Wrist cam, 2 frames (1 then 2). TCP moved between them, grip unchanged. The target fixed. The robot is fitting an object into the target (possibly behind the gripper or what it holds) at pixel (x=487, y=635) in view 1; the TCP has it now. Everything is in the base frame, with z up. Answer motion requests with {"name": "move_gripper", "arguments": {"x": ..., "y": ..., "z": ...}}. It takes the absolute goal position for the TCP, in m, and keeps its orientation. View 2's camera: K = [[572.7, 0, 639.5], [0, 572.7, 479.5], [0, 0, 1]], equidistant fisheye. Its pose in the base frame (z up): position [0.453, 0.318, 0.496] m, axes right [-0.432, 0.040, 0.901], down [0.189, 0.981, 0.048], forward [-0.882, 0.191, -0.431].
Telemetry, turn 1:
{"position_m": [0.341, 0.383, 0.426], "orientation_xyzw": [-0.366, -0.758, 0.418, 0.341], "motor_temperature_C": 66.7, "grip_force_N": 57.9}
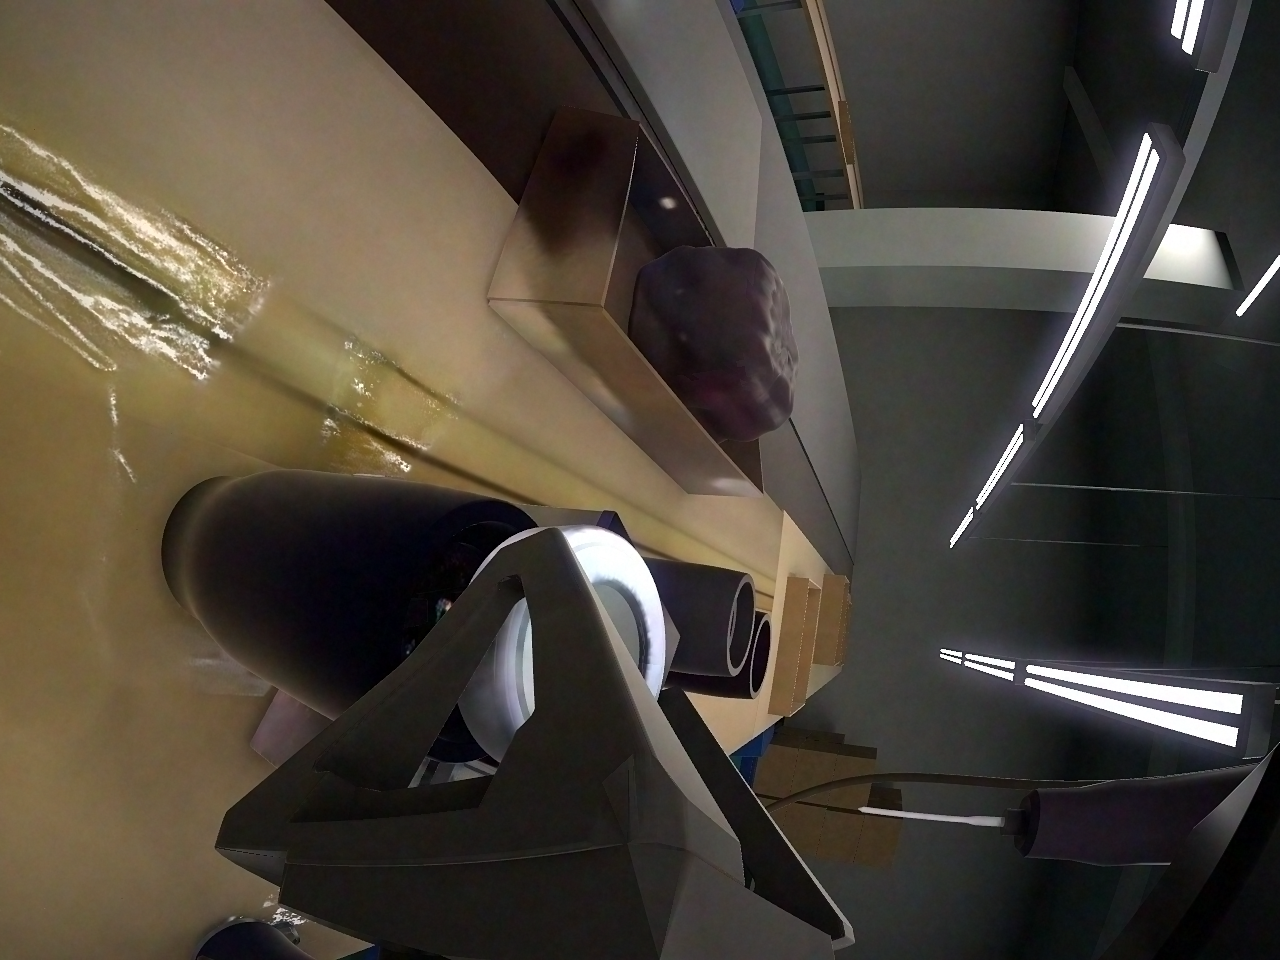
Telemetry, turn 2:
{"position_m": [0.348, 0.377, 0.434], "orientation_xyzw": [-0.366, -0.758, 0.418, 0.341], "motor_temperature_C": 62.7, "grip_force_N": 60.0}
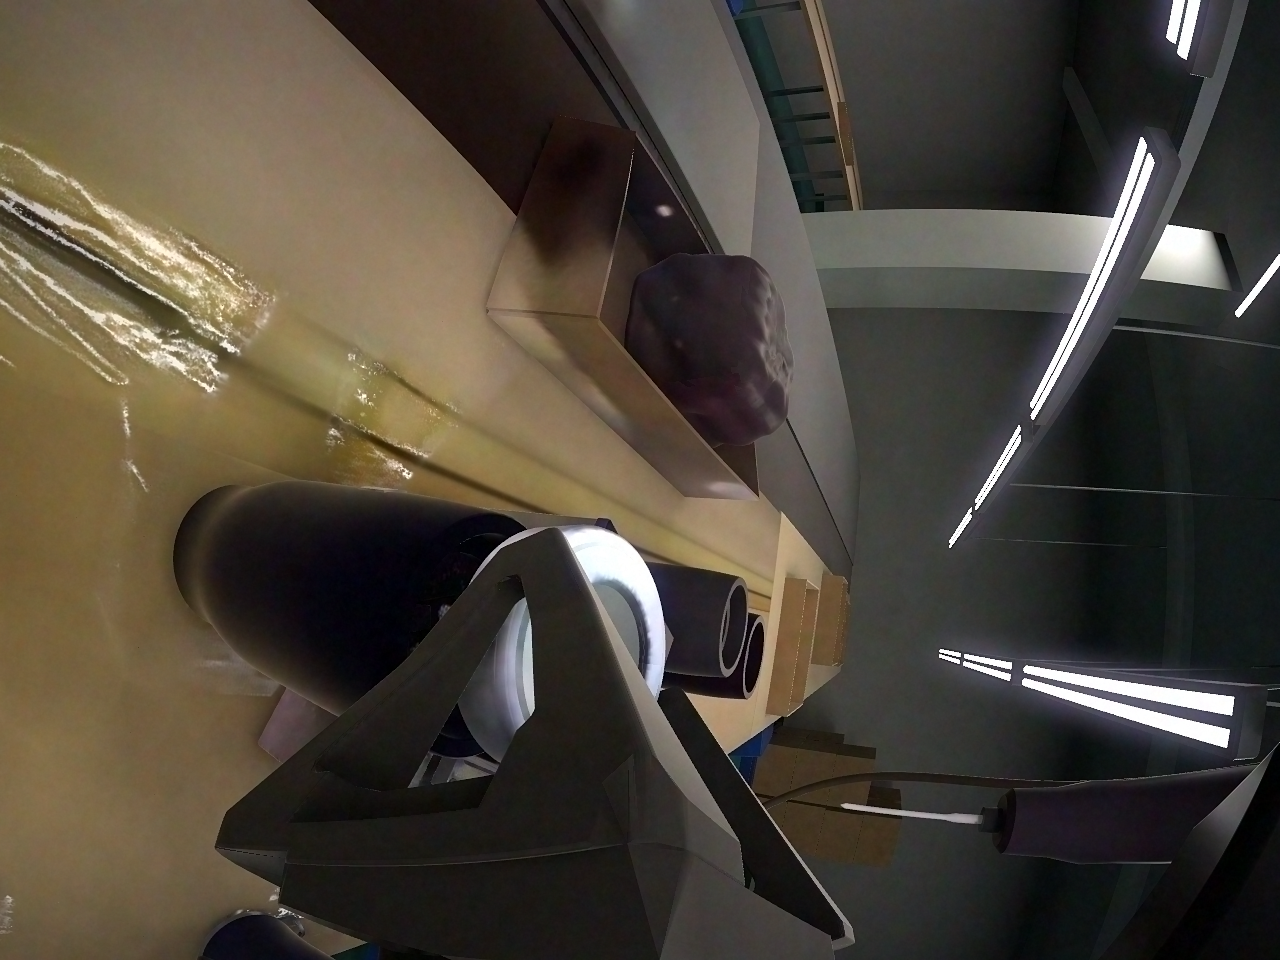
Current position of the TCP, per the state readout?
[0.348, 0.377, 0.434]
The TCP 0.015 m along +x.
{"name": "move_gripper", "arguments": {"x": 0.363, "y": 0.377, "z": 0.434}}
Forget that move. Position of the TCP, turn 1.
[0.341, 0.383, 0.426]
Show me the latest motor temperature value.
62.7 C
